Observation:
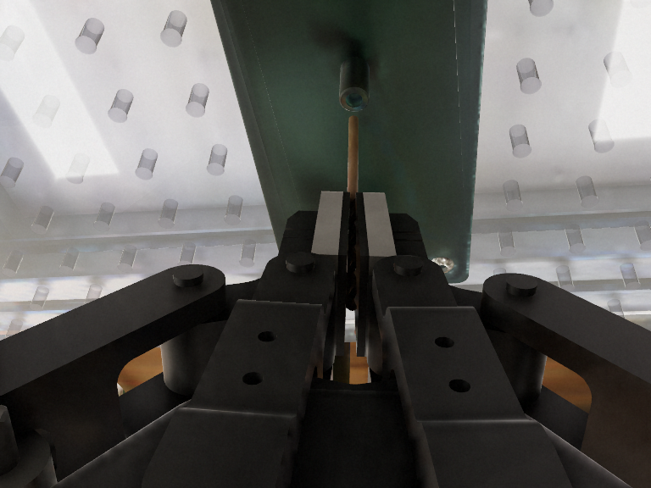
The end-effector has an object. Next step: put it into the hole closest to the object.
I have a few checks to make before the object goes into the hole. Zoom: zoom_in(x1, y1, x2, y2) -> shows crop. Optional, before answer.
zoom_in(260, 70, 410, 220)
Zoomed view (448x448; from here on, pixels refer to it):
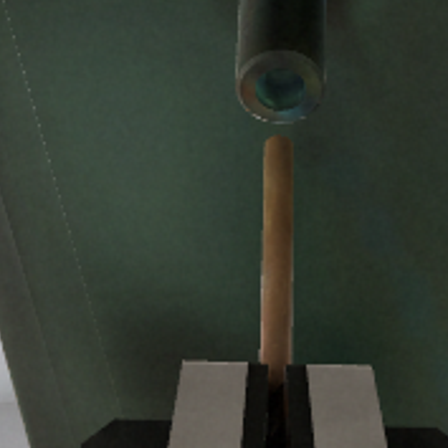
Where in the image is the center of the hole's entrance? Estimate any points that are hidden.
(280, 90)
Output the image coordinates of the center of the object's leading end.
(278, 144)
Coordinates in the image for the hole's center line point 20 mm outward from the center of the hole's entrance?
(276, 241)
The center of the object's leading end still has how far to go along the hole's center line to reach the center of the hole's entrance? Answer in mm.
5.5 mm
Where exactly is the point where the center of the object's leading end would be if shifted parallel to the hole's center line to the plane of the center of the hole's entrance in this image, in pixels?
(279, 105)
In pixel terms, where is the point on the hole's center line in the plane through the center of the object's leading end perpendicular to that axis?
(279, 129)
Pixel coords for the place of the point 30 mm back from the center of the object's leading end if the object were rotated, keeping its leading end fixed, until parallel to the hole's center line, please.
(272, 392)
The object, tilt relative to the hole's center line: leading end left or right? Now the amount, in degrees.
0 degrees
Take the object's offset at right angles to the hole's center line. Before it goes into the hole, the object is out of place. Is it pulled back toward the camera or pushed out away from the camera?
Pushed out
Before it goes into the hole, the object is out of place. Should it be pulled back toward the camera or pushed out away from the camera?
Pulled back
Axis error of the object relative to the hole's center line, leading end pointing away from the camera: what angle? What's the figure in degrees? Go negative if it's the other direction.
-1
